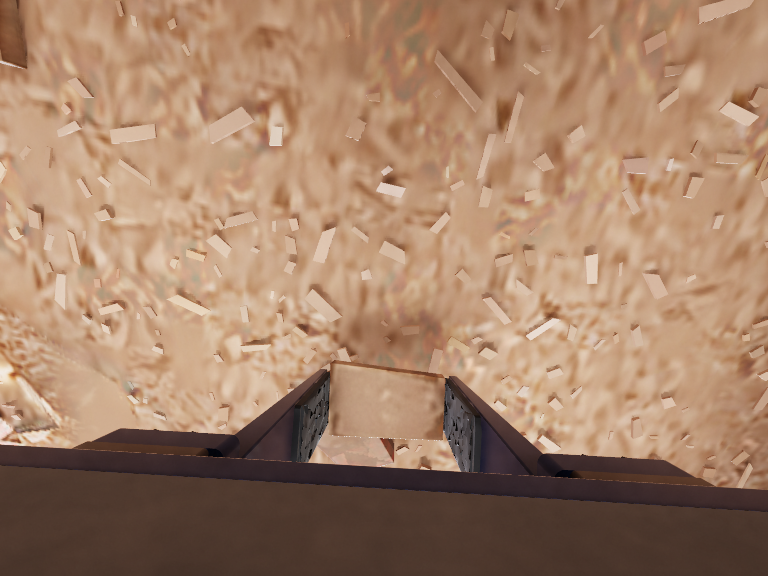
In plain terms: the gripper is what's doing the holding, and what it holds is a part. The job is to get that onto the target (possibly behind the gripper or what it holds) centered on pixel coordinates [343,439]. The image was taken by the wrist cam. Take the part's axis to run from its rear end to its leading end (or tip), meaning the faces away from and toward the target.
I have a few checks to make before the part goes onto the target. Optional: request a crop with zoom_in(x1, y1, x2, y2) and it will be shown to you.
zoom_in(210, 220, 560, 570)
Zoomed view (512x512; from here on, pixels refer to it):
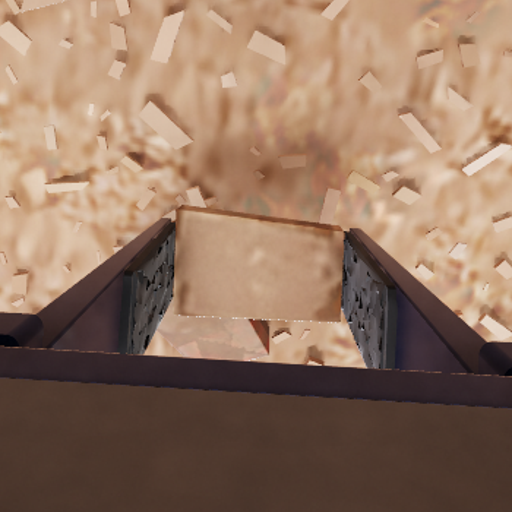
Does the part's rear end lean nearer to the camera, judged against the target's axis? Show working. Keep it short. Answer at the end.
If it were straight, the part would be seen about 37° from end-on
It's seen about 16° from end-on
Its rear end leans 37 - 16 = 21° nearer to the camera, so its leading end points further from the camera
Answer: yes
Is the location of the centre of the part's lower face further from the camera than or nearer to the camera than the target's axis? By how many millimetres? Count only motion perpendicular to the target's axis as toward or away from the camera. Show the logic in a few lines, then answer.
Leading end at (258,258), target at (195,321)
Gap along the axis ≈ 5.9 mm
Pushed straight on, it lands at (259,247)
Its miss has a component of 82.6 px nearer to the camera
Scale that way ≈ 2.27 px/mm
Offset = 82.6 / 2.27 = 36.4 mm
Answer: nearer, 36.4 mm
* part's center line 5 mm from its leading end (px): (258,262)
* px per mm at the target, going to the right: 2.7
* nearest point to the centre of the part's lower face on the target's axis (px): (192,333)
